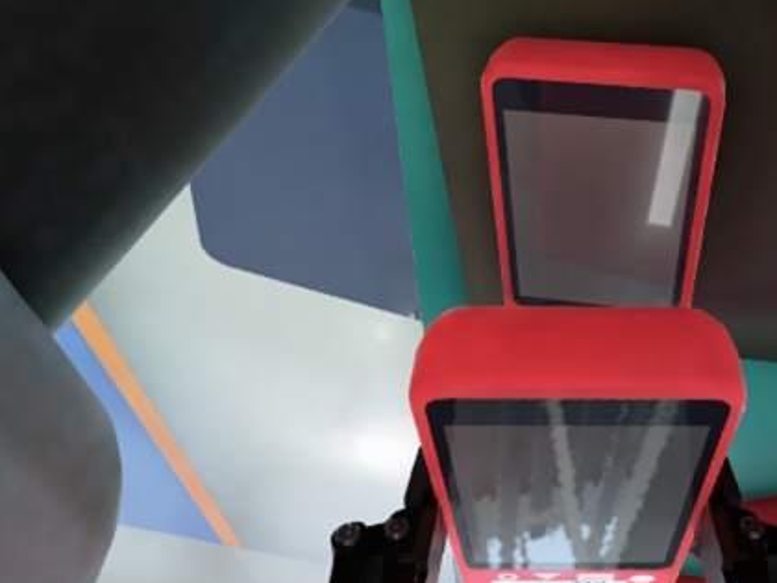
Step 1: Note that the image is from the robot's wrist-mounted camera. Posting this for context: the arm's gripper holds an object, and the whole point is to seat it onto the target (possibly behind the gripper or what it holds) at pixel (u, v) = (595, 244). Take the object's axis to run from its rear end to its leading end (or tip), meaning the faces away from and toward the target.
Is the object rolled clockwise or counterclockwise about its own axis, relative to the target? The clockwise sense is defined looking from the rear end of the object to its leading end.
clockwise

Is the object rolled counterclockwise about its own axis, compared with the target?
no

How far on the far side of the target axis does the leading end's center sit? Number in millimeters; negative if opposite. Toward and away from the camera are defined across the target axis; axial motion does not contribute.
15

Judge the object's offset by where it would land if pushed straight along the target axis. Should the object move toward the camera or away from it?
toward

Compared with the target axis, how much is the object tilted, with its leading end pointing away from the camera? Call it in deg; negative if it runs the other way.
-1.7

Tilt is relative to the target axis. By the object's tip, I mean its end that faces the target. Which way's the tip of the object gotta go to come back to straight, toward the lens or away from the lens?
Away

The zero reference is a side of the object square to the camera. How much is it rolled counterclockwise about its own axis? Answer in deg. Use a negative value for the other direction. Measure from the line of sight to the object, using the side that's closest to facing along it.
-1.5
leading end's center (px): (570, 436)
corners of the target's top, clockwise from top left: (477, 64), (728, 81), (679, 371), (509, 350)
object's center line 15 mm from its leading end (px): (571, 495)
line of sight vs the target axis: 46.2°
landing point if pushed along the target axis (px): (595, 278)
